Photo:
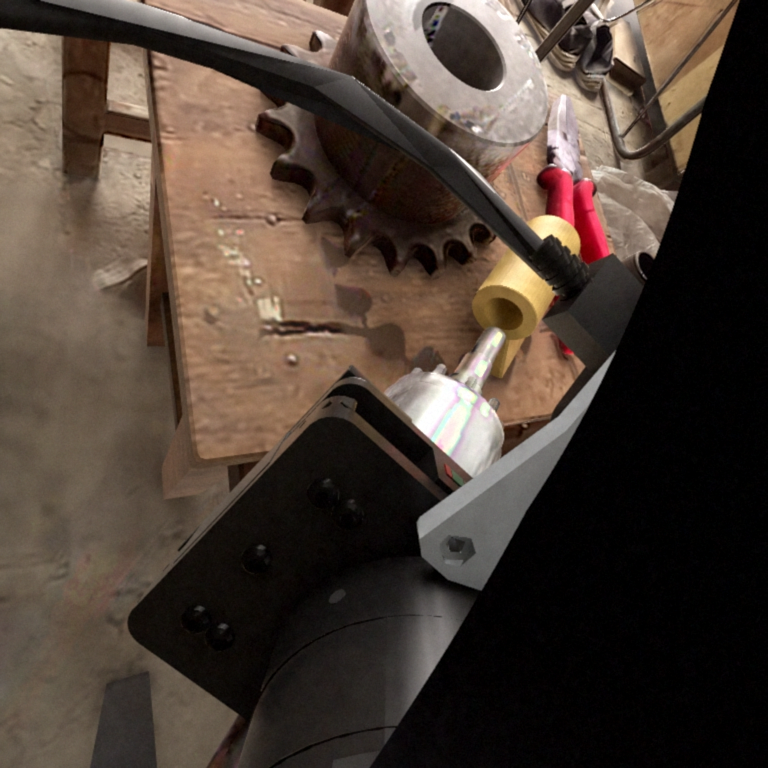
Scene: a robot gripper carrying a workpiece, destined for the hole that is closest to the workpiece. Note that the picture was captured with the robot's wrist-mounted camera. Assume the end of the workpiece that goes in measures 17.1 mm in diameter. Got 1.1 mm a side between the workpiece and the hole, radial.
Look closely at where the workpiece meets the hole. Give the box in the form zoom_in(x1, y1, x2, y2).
zoom_in(400, 240, 610, 450)
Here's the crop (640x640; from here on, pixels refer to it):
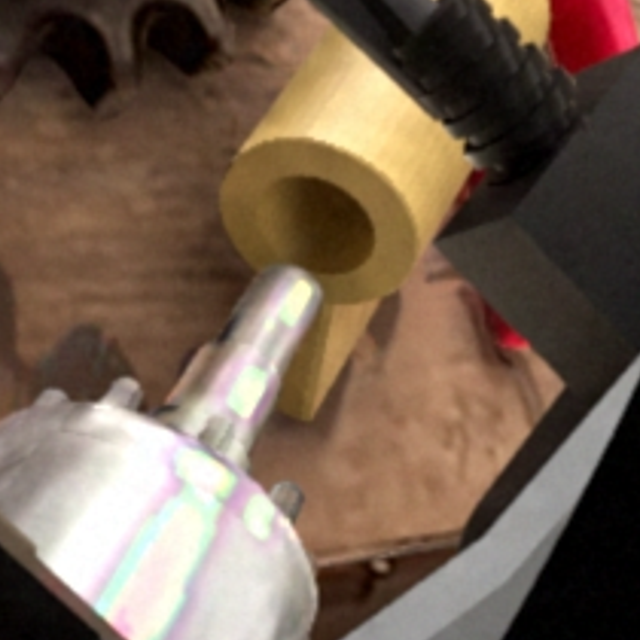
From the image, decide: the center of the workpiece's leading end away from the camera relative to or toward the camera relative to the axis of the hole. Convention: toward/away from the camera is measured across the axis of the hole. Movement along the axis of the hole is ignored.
away
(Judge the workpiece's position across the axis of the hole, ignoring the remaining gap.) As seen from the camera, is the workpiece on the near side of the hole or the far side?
far
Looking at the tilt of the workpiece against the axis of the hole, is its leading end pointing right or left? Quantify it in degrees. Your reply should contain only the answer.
1.1 degrees left
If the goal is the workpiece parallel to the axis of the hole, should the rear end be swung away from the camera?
yes
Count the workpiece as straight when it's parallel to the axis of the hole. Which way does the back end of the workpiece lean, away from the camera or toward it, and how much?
Toward the camera, 3.3 degrees.
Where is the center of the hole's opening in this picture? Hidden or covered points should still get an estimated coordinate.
(314, 226)
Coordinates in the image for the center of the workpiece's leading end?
(290, 289)
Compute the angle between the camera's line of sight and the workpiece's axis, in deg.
44.6
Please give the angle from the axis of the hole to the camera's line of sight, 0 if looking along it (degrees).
45.4
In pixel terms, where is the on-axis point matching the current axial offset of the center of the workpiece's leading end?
(299, 249)
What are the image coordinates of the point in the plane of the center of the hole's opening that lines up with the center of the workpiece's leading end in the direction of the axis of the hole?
(304, 266)
